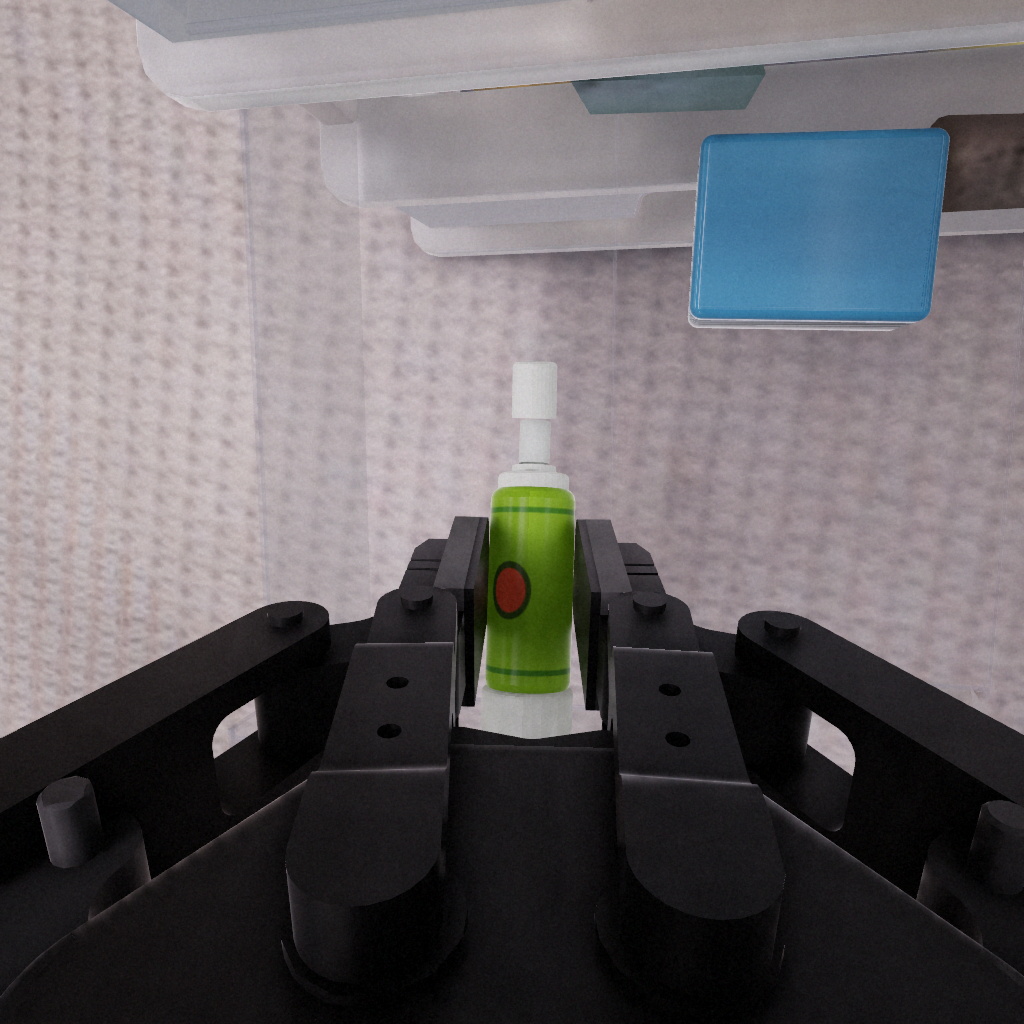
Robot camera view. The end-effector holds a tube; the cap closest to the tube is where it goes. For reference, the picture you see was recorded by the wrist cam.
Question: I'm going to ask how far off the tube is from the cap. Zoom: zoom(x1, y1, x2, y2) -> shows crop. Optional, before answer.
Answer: zoom(440, 350, 650, 560)
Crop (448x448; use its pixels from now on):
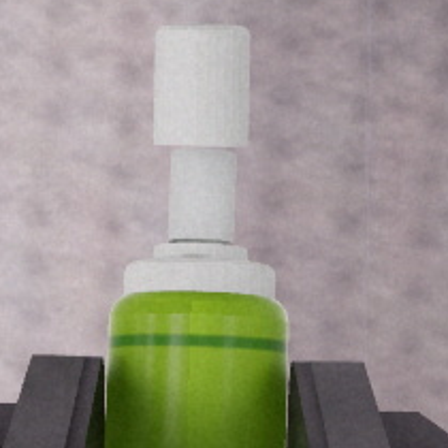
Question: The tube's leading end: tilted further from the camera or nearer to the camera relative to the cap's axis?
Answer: further
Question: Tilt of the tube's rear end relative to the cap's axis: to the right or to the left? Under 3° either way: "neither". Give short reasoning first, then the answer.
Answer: Leading end at (203,153)
20 mm back along its center line: (197,356)
If it were straight, that would be at (200,354)
The difference has a component of 2.4 px to the left
At about 10.11 px/mm, that's 2.4 / 10.11 = 0.2 mm
Its rear end leans asin(0.2 / 20) = 1° that way, so its leading end points to the right
Answer: neither
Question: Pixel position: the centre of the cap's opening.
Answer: (200,144)
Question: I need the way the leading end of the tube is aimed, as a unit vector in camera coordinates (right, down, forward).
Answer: [0.03, -1.00, 0.06]
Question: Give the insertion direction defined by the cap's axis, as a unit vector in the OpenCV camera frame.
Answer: [0.01, -0.99, -0.14]
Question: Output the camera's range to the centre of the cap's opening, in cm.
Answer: 16.3 cm
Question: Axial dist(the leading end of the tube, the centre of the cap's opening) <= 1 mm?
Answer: yes
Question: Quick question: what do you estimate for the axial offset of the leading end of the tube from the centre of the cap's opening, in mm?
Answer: 0.9
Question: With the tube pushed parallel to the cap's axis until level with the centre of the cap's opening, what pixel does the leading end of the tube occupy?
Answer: (204,144)
